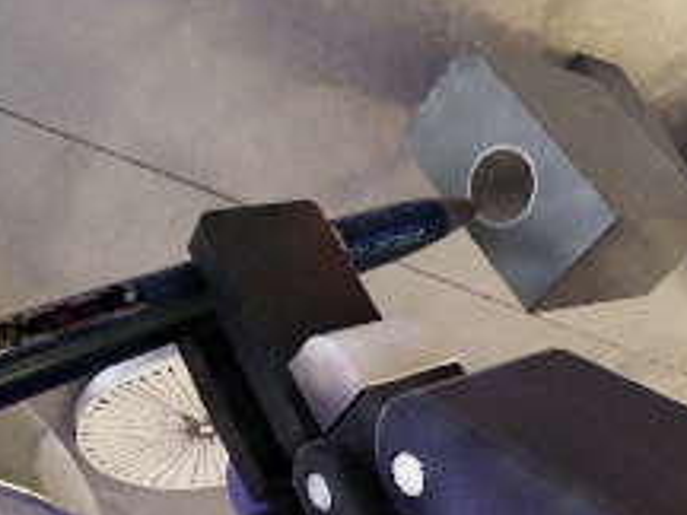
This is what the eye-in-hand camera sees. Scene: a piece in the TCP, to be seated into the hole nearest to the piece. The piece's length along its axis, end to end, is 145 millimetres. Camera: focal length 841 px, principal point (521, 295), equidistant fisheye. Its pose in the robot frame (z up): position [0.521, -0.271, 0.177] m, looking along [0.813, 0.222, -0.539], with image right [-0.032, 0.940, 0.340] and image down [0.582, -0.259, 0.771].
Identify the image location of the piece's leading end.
(476, 206)
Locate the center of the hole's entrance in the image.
(501, 186)
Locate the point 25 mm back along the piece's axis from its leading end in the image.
(393, 232)
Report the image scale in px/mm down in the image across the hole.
4.7
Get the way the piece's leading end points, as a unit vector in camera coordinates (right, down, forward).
[0.57, -0.27, 0.78]
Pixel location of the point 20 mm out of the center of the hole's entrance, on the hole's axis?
(442, 182)
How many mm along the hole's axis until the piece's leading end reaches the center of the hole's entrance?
8.1 mm
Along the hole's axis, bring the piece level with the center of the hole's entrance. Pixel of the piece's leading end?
(498, 206)
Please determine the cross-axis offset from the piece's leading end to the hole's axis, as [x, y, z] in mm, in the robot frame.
[-3.2, 1.5, -2.8]
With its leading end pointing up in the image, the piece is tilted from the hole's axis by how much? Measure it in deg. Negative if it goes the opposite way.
12.2
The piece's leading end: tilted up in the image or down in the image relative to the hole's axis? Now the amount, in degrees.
Up, 12.2 degrees
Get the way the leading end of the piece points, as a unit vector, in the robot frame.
[0.45, 0.78, -0.43]
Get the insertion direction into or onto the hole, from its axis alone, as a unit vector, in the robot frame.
[0.62, 0.72, -0.31]
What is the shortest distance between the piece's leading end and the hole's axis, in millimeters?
4.5 mm
